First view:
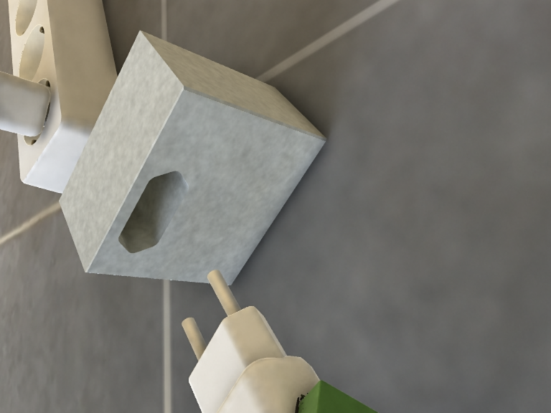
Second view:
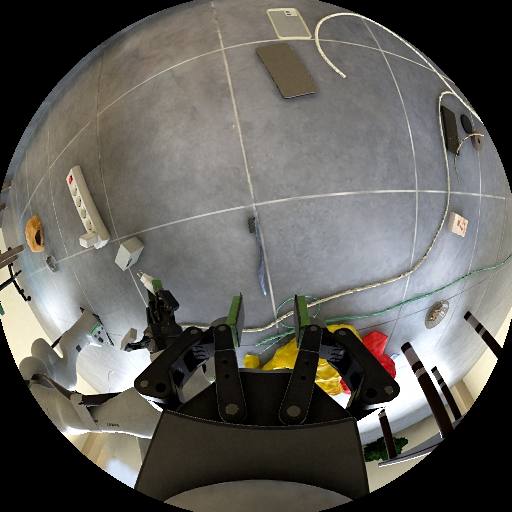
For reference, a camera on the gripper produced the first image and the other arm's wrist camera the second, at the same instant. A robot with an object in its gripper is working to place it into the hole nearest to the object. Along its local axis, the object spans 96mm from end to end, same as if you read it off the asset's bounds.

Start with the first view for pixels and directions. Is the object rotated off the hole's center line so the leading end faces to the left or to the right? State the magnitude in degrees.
1 degree right
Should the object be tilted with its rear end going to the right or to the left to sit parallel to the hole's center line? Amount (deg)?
1 degree right
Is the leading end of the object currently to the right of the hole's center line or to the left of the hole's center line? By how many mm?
0.2 mm right
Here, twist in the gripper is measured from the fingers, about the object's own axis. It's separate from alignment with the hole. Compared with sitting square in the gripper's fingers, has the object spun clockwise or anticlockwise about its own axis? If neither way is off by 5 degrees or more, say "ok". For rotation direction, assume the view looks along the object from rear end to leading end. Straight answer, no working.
Anticlockwise
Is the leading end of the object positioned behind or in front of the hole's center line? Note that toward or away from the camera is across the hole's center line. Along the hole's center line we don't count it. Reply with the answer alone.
Behind
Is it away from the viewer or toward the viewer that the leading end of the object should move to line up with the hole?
Toward
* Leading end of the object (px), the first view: [200, 299]
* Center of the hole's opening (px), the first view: [153, 213]
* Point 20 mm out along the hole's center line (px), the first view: [176, 256]
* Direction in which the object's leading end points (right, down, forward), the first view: [-0.45, -0.61, 0.65]
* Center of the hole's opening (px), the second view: [128, 262]
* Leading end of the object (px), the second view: [138, 271]
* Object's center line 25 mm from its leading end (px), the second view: [144, 278]
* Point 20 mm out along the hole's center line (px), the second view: [134, 268]
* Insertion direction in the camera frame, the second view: [-0.73, -0.65, -0.21]
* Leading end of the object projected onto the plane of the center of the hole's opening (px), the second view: [129, 263]
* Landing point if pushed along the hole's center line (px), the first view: [160, 224]
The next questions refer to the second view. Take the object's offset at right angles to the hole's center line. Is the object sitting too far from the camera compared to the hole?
Yes
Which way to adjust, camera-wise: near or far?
Near.
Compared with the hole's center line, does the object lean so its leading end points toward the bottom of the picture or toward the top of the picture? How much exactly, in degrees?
1 degree up
